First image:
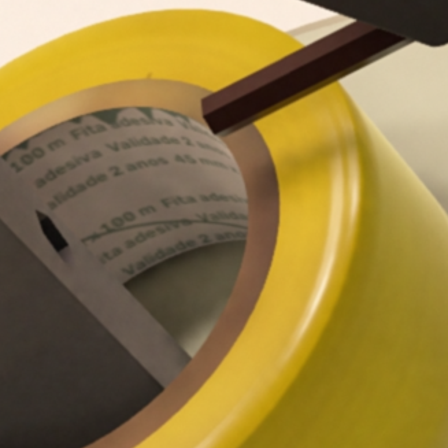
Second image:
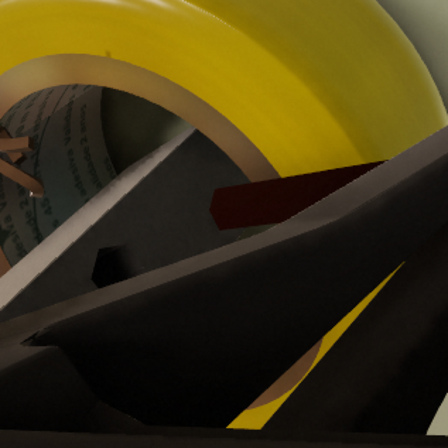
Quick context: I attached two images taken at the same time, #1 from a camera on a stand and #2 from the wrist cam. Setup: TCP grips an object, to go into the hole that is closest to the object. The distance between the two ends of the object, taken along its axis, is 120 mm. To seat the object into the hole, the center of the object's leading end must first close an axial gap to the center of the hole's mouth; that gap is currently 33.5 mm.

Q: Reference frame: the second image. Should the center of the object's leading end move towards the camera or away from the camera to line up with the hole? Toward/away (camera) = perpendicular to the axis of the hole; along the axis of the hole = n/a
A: away
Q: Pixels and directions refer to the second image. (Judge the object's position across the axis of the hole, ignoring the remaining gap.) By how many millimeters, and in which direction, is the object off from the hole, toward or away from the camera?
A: 2 mm toward the camera
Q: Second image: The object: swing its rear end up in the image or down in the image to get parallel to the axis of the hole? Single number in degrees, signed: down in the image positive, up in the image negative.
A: -14
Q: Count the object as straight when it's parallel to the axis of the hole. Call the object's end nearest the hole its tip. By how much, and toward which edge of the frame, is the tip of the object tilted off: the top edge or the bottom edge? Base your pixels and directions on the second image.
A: 14° toward the top edge
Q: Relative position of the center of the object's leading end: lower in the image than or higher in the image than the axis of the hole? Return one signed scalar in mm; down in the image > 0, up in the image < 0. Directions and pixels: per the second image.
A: -2
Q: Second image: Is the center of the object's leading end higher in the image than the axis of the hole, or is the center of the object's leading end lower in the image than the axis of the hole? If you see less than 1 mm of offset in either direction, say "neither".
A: higher
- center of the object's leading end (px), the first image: [212, 118]
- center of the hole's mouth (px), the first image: [56, 238]
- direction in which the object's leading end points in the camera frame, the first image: [-0.80, 0.40, 0.45]
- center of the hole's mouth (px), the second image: [118, 273]
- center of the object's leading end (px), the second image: [224, 208]
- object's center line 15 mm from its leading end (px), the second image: [299, 197]
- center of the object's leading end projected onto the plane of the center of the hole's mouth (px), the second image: [105, 270]
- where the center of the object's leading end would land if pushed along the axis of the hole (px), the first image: [47, 224]
